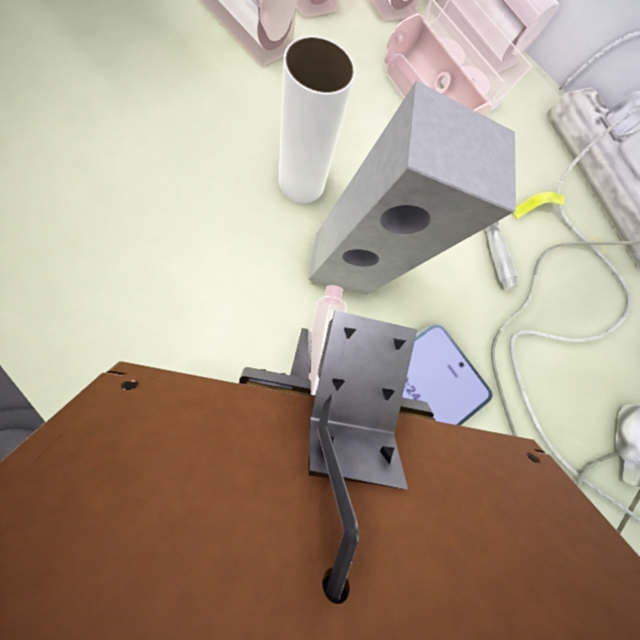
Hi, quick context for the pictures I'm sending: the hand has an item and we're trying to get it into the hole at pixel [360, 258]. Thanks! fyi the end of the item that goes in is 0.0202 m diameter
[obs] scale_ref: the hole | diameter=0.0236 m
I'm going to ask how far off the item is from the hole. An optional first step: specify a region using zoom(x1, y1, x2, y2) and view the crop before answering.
zoom(250, 210, 400, 360)
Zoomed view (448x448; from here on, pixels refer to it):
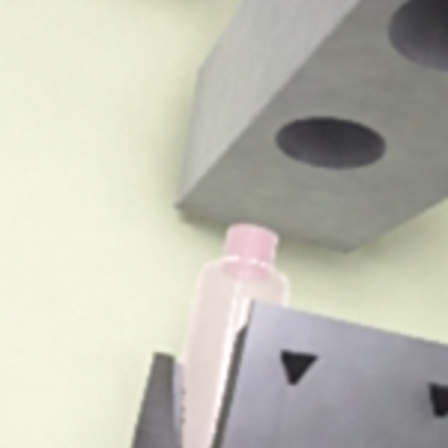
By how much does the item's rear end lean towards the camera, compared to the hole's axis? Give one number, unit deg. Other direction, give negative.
-1.1
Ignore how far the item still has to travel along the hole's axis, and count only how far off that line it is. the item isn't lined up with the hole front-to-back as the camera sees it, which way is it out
back, away from the camera
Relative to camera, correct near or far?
Near
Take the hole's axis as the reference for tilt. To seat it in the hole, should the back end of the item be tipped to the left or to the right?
right
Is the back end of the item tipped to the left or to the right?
left
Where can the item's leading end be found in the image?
(252, 233)
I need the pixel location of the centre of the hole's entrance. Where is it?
(330, 144)
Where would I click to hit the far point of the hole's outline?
(324, 168)
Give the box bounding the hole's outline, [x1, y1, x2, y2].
[274, 117, 386, 169]
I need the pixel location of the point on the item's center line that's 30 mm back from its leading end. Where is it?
(228, 365)
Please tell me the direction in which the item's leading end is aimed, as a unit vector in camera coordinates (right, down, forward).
[0.19, -0.96, 0.21]
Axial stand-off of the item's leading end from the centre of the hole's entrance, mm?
18.4 mm
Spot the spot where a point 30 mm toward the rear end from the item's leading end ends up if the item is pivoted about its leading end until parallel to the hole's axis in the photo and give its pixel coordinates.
(233, 365)
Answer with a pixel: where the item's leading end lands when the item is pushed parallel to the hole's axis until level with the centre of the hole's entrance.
(264, 157)
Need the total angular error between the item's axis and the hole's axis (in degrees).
2.3°
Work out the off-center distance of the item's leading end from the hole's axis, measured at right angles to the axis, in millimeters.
17.1 mm
